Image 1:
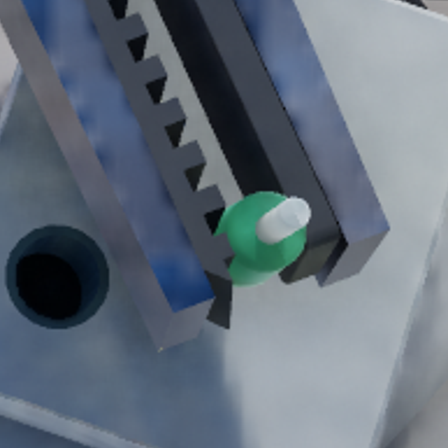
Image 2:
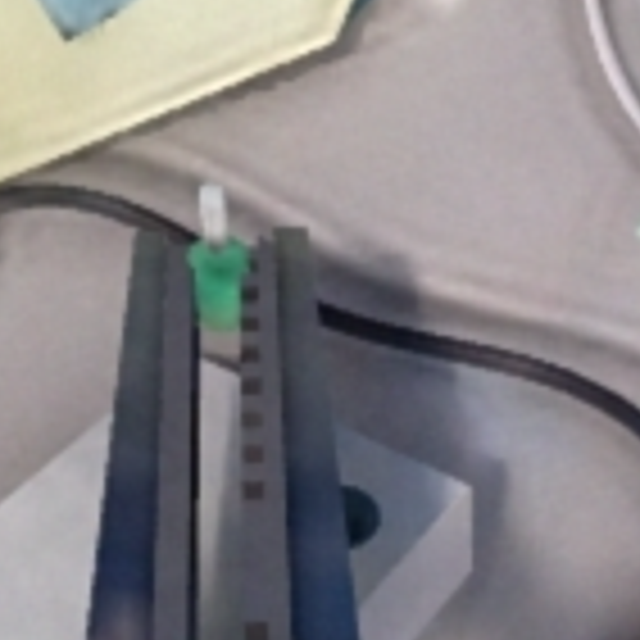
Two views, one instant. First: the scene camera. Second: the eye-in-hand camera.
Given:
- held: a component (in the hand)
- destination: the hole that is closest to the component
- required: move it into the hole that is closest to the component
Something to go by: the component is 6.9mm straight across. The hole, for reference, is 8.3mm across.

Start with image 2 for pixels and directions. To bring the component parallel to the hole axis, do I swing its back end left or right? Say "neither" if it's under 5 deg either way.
neither
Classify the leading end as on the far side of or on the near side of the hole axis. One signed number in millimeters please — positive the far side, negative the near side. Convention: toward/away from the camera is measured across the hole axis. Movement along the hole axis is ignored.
6.2
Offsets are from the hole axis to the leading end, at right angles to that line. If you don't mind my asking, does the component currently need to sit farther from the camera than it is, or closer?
closer
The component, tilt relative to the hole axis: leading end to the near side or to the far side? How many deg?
Near side, 1 deg
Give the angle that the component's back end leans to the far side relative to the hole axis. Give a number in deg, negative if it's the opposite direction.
1
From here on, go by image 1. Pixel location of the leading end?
(241, 248)
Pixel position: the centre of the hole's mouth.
(57, 276)
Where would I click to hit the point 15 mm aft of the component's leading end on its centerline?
(289, 216)
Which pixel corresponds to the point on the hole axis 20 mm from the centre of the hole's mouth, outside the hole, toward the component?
(94, 238)
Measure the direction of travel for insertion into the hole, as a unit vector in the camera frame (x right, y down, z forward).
[-0.05, 0.12, 0.99]
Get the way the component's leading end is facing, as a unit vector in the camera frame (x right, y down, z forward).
[-0.03, 0.10, 0.99]
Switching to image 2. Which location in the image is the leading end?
(224, 316)
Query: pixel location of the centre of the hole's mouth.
(335, 517)
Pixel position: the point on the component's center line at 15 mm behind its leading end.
(212, 201)
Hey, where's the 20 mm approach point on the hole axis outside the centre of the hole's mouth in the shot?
(323, 386)
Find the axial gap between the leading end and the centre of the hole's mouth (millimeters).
26.0 mm
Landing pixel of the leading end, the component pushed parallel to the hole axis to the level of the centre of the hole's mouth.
(248, 486)
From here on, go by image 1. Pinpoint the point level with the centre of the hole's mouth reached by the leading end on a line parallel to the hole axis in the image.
(171, 295)
